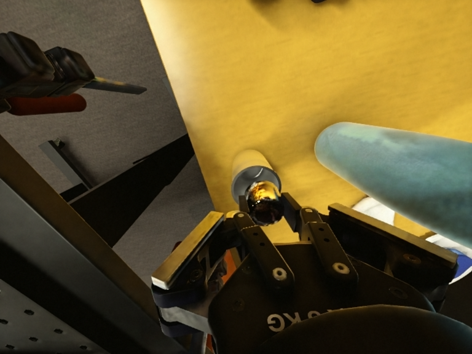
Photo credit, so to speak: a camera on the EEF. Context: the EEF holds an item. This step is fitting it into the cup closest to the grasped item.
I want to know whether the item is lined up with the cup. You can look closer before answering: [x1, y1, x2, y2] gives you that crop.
[210, 130, 310, 230]
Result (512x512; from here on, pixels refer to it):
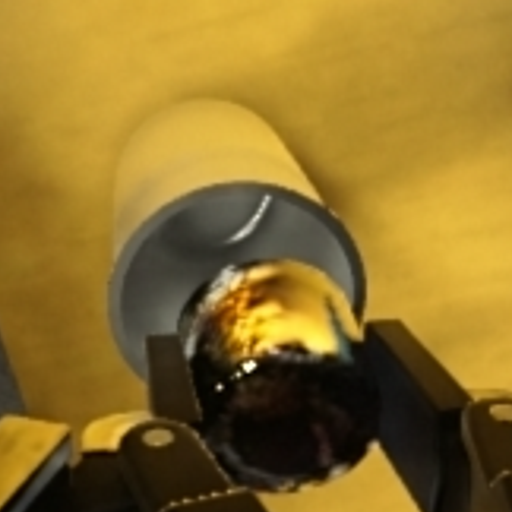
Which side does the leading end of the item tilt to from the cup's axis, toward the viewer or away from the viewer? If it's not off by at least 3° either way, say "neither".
Toward
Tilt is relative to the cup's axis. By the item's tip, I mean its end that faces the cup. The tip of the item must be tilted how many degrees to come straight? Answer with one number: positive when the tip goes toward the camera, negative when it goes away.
-8.1°
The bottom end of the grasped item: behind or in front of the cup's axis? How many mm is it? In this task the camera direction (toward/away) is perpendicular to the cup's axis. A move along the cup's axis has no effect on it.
Behind, 4 mm
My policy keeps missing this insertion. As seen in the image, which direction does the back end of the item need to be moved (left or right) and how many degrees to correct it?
Right, 3.5 degrees
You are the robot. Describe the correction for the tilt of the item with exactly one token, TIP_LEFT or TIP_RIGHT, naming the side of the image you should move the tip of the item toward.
TIP_LEFT
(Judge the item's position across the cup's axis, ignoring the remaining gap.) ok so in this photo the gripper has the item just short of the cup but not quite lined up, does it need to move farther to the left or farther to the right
farther to the left
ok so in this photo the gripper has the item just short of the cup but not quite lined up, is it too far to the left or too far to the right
too far to the right
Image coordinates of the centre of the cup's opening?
[236, 301]
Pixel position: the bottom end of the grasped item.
[263, 329]
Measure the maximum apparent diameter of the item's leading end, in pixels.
175 px
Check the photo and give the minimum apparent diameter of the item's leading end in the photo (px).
136 px
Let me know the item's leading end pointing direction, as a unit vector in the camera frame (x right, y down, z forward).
[-0.01, -0.53, 0.85]
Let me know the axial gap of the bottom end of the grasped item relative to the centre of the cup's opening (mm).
8 mm
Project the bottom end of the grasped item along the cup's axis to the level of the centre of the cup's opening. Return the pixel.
[257, 312]
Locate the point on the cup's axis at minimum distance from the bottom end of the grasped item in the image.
[241, 318]
